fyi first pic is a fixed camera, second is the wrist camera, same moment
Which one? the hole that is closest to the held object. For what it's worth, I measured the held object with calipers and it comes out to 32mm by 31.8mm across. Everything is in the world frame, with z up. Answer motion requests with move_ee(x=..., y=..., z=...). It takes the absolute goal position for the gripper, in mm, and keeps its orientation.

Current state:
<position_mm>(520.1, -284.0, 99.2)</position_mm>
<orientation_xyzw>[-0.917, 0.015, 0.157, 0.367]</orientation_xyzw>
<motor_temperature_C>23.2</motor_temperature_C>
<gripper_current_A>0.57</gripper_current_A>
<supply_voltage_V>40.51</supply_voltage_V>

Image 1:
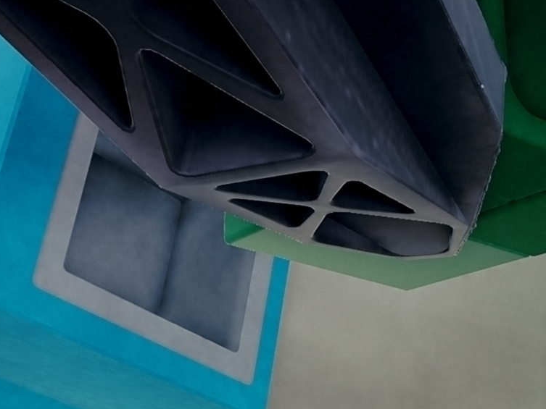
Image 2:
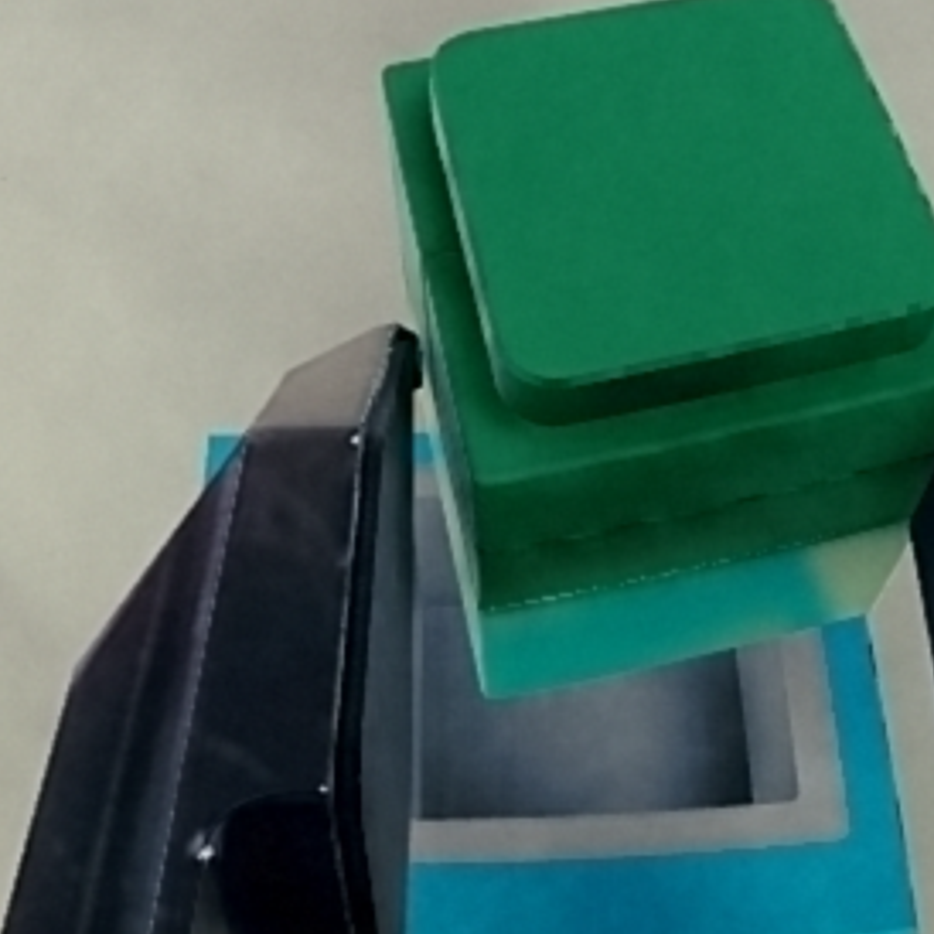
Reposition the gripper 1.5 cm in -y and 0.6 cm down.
move_ee(x=520.1, y=-299.0, z=93.2)

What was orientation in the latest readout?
[-0.917, 0.015, 0.157, 0.367]
